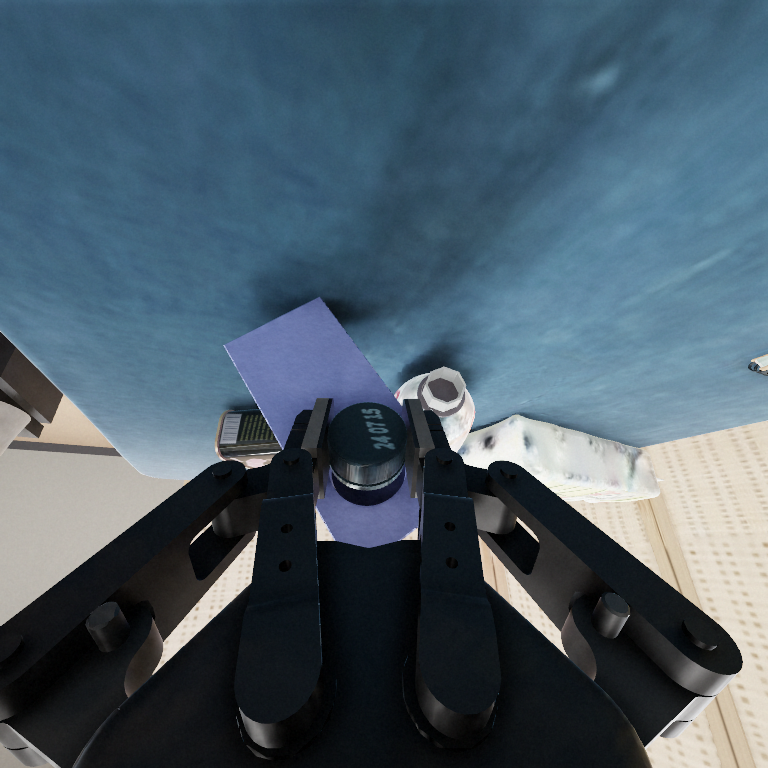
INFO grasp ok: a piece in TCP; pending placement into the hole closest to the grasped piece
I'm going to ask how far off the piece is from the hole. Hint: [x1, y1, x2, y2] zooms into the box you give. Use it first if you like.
[290, 380, 440, 530]
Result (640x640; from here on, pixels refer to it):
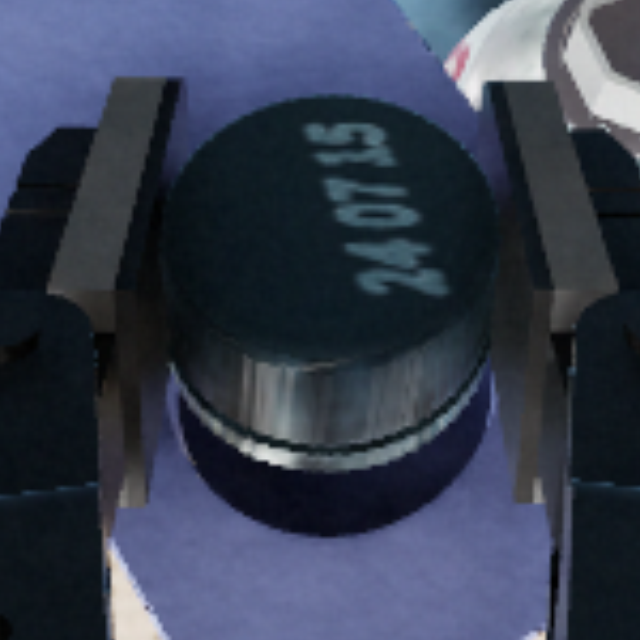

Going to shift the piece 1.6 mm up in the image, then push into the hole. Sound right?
No. That move goes the wrong way. Swing the piece's tail end 2° left and 20° down in the image, pivoting on its leading end. Move the piece 1.6 mm down in the image. Then push it straight in.

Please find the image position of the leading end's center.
[330, 323]

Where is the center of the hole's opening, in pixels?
[333, 361]

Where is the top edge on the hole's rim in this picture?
[336, 199]

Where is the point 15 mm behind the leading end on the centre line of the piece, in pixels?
[334, 229]

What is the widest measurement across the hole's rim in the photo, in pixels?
342 px

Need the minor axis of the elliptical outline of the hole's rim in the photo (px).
328 px

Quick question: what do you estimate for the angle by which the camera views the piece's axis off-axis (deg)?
33°

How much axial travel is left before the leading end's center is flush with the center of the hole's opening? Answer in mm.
Can't tell exactly from nearly end-on: roughly 6 to 22 mm. A look from the side would settle it.

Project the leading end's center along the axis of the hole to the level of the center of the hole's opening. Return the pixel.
[332, 345]
